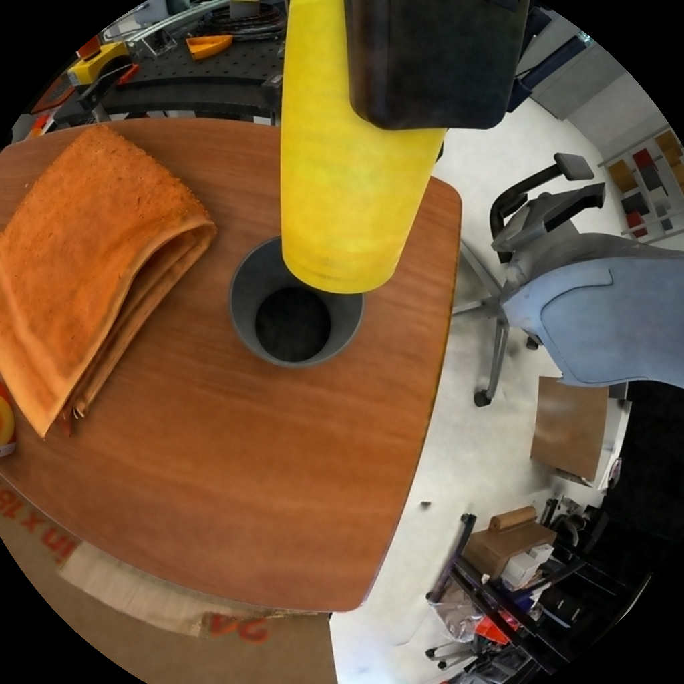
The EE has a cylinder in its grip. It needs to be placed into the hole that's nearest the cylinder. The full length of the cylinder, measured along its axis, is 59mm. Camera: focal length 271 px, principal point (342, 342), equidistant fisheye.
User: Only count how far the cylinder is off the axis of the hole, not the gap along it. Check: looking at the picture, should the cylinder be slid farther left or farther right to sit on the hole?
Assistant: Farther left
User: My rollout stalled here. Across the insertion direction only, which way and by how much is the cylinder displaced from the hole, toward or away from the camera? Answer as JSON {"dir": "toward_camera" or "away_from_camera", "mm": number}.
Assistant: {"dir": "away_from_camera", "mm": 10.7}
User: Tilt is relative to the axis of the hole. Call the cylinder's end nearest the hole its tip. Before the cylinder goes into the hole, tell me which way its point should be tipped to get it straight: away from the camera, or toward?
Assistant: Away
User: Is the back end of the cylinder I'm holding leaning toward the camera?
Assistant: No.
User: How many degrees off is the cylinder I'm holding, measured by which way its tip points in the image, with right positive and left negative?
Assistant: 10°
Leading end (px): (340, 250)
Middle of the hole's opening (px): (297, 296)
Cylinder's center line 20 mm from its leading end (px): (352, 182)
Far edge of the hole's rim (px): (318, 239)
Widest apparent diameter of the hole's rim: 131 px
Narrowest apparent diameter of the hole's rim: 127 px
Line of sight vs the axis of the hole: 14°
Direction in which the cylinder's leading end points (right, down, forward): [-0.13, 0.50, 0.86]
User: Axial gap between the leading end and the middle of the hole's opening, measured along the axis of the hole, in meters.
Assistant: Hard to tell when looking along the axis: probably 0.0100 to 0.0210 m. A look from the side would help.
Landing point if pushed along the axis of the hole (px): (329, 273)
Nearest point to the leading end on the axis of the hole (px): (300, 278)
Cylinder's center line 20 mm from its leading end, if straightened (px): (360, 211)
